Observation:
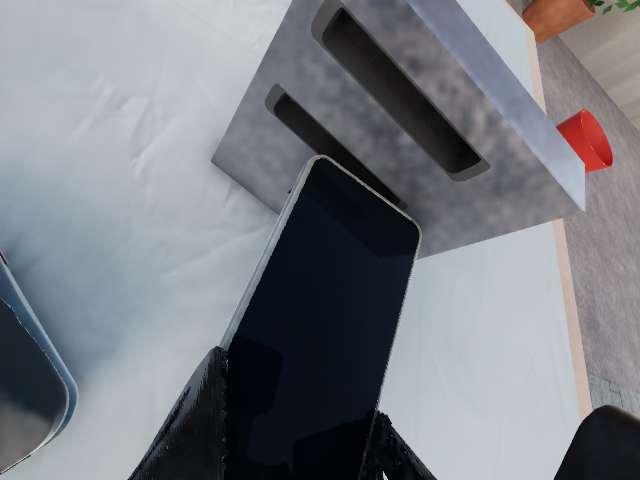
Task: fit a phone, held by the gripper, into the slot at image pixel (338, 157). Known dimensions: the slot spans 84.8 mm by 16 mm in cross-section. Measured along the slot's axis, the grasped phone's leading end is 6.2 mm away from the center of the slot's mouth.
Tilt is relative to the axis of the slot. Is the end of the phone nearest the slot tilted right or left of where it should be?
left
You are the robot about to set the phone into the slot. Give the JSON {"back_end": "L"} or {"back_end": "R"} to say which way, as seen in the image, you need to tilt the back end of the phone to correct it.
{"back_end": "L"}
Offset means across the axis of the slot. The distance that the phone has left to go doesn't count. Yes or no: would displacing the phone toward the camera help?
Yes
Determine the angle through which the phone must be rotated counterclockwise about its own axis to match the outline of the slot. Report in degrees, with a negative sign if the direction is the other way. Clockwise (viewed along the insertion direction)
1.2
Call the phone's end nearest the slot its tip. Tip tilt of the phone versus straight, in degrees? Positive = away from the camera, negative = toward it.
-7.0°
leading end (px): (370, 192)
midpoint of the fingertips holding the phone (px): (298, 391)
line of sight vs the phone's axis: 55.6°
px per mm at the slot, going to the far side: 1.3
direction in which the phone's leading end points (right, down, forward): [0.34, -0.85, 0.40]
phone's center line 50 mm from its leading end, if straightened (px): (334, 265)
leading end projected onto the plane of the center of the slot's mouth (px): (373, 185)
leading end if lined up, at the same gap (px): (333, 164)
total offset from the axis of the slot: 2.51 cm
